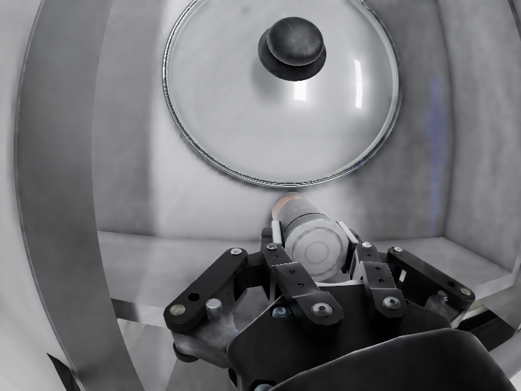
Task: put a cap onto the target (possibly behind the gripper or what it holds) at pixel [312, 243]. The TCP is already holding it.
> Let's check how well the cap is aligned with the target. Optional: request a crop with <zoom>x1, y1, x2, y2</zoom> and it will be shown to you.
<zoom>260, 180, 370, 290</zoom>
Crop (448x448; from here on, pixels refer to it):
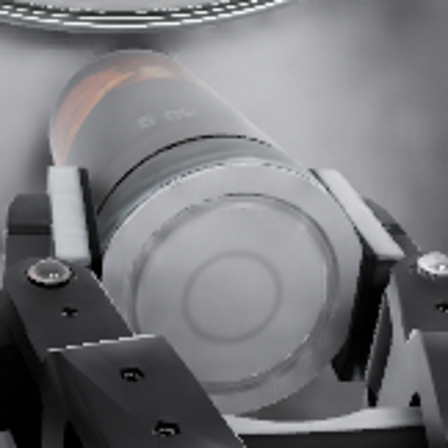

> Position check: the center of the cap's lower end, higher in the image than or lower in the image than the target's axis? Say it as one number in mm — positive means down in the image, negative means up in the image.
-0.3

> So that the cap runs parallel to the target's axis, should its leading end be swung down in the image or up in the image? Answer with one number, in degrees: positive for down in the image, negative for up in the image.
3

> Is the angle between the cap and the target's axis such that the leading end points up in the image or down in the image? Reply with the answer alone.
Up

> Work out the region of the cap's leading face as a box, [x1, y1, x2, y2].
[85, 137, 337, 374]

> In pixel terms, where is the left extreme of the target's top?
(84, 262)

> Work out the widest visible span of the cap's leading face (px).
260 px

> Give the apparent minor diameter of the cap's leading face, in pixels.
228 px

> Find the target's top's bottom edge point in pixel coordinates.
(204, 373)

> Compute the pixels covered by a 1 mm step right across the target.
6.2

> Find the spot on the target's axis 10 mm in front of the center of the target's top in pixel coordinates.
(227, 282)

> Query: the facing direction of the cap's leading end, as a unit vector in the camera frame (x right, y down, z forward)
[-0.01, -0.22, 0.98]

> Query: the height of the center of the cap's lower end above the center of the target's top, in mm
2.3 mm

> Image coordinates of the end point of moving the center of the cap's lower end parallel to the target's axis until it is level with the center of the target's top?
(211, 257)
